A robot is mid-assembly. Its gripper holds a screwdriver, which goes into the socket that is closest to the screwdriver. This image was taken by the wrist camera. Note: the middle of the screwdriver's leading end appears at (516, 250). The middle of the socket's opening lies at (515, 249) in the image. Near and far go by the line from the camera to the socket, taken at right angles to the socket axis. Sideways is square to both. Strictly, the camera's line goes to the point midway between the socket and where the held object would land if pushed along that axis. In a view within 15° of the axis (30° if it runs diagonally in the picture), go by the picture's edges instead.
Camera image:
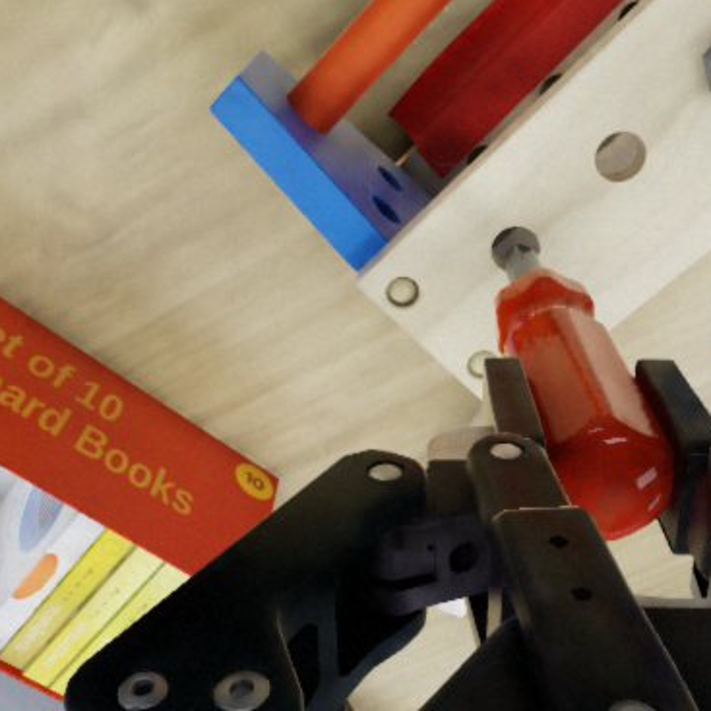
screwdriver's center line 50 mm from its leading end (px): (539, 311)
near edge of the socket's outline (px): (508, 228)
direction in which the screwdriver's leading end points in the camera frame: [0.01, -0.44, 0.90]
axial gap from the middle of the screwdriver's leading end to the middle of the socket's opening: 0.1 cm
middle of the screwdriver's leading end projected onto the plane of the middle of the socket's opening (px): (516, 249)
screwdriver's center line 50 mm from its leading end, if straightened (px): (540, 320)
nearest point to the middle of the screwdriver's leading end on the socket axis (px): (516, 250)

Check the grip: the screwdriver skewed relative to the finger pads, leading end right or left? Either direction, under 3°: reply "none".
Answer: none

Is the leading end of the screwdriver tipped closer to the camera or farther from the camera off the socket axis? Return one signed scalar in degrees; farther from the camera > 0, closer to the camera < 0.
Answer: 3
